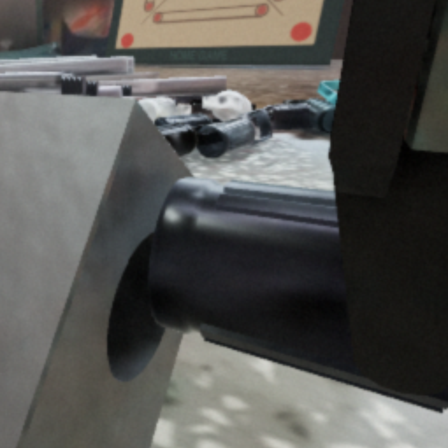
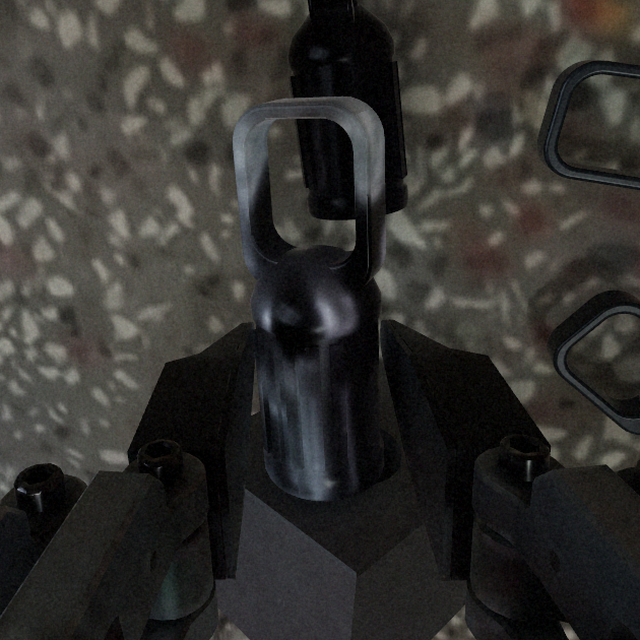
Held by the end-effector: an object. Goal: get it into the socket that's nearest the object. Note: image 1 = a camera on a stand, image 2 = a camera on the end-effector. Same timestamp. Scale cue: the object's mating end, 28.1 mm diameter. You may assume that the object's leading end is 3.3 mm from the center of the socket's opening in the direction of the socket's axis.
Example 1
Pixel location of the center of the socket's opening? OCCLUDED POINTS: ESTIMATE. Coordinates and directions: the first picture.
(146, 305)
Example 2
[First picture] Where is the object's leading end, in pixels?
(174, 250)
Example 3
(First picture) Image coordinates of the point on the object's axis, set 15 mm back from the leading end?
(268, 269)
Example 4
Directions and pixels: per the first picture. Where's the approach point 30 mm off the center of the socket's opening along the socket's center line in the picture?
(339, 374)
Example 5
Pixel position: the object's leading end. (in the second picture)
(324, 462)
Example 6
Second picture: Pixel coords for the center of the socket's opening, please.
(343, 449)
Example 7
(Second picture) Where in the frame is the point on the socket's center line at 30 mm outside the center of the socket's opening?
(352, 340)
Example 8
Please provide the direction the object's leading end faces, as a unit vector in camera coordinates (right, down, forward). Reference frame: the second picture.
[0.08, 0.94, 0.35]
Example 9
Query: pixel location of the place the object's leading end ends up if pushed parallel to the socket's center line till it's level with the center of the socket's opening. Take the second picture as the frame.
(323, 473)
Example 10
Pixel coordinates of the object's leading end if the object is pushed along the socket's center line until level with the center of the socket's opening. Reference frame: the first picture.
(157, 246)
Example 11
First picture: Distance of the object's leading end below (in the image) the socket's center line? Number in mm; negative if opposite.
-11
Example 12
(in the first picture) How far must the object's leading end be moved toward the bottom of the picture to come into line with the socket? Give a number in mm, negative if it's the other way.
11
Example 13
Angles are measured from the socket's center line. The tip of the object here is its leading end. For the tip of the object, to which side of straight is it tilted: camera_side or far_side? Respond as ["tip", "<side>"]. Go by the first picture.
["tip", "camera_side"]
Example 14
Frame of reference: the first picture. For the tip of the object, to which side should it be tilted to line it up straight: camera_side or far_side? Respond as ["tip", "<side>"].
["tip", "far_side"]
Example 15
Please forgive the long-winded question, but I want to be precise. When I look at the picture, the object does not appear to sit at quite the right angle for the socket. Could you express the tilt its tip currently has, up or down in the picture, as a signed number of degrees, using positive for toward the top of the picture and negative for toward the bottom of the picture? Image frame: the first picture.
-4°
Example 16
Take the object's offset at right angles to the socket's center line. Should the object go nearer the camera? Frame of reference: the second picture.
No
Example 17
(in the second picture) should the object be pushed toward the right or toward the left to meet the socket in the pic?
toward the right
